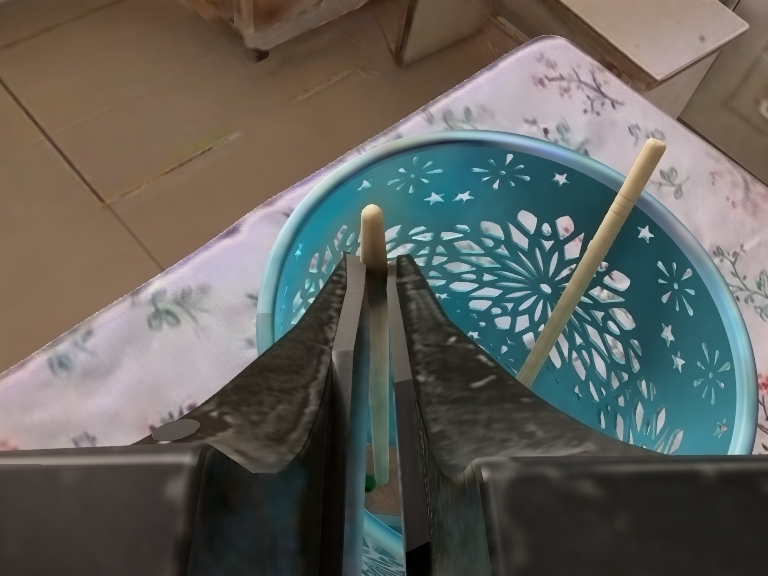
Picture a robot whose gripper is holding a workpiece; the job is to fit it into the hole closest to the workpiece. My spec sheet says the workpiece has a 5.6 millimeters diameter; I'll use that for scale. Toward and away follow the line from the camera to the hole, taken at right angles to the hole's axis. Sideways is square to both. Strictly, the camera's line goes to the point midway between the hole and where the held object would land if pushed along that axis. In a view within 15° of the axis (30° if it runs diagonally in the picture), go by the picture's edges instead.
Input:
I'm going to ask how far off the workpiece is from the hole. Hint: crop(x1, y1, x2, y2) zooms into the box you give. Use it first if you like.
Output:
crop(330, 410, 430, 510)
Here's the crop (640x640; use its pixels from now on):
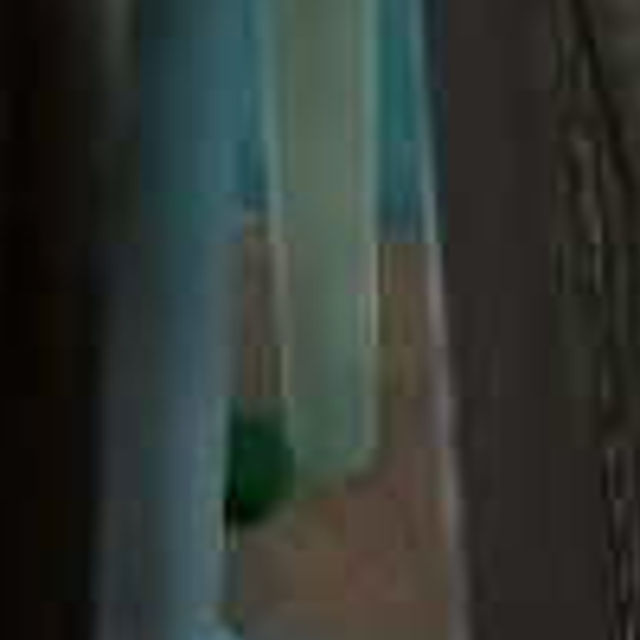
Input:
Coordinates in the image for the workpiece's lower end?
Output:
[332, 438]
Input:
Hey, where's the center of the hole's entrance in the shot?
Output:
[237, 470]
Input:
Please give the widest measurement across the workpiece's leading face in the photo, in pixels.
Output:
90 px
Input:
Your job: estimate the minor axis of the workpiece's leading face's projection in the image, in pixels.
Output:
88 px
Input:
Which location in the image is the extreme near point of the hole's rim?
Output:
[216, 520]
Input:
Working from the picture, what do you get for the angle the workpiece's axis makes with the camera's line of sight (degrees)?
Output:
13°
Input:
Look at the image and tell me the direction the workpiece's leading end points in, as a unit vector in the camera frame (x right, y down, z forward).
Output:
[0.01, 0.47, 0.88]
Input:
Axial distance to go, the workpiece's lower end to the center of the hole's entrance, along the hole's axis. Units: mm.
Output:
5.7 mm
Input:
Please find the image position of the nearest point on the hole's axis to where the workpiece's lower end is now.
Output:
[247, 446]
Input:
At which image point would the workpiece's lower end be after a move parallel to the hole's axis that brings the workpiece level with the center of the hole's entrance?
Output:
[321, 463]
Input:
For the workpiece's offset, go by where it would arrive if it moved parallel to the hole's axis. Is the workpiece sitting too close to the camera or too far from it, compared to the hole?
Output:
Too far
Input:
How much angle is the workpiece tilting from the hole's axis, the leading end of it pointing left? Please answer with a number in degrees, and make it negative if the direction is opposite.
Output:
-6
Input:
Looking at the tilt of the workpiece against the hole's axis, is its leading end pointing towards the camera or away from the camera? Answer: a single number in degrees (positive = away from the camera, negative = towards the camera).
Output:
+5
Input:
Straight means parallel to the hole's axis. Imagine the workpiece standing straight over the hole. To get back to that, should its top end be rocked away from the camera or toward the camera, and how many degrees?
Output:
Away from the camera, 5 degrees.
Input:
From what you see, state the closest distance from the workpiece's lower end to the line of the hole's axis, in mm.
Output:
5.4 mm
